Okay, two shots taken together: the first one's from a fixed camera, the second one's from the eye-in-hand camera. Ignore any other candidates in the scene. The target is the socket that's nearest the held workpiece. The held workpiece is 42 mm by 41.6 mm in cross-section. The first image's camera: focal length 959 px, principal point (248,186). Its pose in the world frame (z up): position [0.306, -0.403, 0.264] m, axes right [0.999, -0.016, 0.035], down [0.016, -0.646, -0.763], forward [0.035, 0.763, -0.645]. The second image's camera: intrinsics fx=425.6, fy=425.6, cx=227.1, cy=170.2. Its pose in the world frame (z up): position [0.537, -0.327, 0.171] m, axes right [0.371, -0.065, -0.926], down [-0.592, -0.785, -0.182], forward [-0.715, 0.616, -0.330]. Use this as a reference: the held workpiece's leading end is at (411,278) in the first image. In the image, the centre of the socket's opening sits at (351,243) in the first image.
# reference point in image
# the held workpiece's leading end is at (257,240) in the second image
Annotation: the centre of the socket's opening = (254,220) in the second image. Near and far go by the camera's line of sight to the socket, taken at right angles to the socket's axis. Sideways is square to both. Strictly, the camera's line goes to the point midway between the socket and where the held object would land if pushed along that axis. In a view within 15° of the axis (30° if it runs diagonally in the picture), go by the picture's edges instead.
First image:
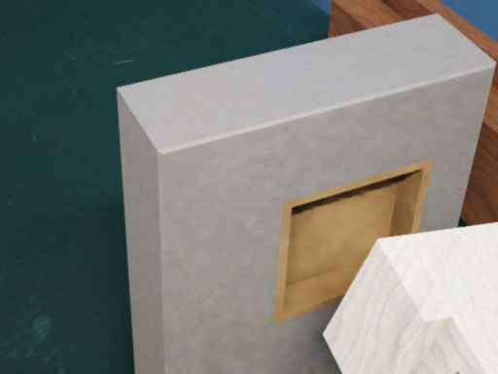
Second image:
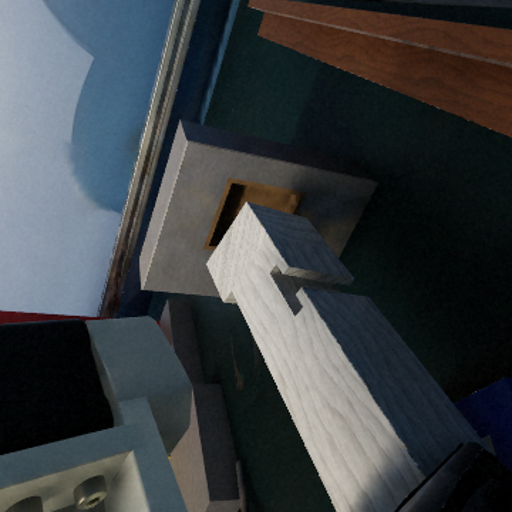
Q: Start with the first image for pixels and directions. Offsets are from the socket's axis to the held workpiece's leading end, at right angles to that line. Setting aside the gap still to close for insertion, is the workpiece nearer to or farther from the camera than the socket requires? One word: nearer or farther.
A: nearer
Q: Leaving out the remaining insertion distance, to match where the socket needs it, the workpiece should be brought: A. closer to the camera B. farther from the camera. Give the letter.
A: B
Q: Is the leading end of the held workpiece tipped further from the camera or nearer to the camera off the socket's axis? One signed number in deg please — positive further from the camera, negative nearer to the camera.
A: -6.4
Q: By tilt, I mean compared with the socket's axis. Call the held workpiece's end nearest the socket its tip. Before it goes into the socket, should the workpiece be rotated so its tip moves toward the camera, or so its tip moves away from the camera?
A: It should be rotated so its tip moves away from the camera.
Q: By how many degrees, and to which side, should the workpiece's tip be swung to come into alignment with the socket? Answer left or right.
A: 8.2 degrees, left
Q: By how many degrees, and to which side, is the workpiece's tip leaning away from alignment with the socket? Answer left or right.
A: 8.2 degrees, right
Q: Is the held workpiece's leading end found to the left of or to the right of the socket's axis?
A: Right
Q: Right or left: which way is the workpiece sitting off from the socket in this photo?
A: right
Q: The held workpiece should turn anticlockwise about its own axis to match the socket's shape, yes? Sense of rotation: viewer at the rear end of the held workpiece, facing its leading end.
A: Yes
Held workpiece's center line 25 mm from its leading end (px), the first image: (455,353)
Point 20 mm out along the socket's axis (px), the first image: (387,288)
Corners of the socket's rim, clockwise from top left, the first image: (291,207), (423,168), (402,274), (282,315)
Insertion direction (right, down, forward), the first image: [-0.43, -0.59, 0.68]
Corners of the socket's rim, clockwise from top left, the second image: (231,182), (301,195), (274,254), (208,245)
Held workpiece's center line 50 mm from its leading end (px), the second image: (303,316)
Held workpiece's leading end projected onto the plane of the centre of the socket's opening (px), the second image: (245,214)
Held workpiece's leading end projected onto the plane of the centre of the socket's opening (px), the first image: (364,222)
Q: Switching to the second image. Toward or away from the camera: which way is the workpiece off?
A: Toward the camera
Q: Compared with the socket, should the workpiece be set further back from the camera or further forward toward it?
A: Further back
